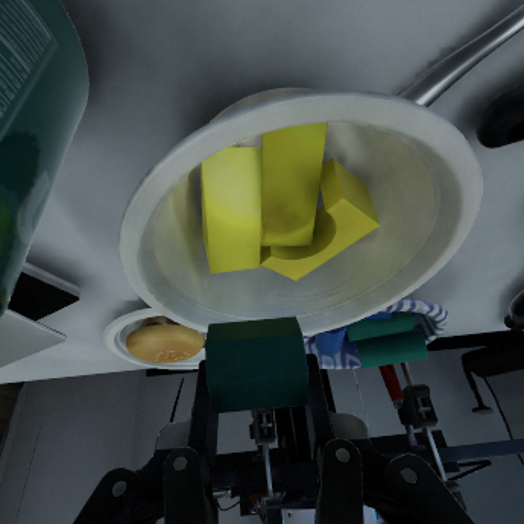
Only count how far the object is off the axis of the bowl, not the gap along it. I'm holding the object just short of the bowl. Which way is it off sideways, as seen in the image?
Left.

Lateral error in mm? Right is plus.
-23.5 mm

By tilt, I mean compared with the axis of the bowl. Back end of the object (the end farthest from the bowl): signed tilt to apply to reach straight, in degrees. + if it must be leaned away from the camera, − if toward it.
-10°

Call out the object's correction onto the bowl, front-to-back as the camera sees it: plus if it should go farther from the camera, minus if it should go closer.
-8.9 mm

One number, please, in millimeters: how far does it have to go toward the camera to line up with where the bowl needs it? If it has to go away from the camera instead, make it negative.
+8.9 mm

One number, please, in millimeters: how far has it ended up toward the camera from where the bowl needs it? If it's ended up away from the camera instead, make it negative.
-8.9 mm
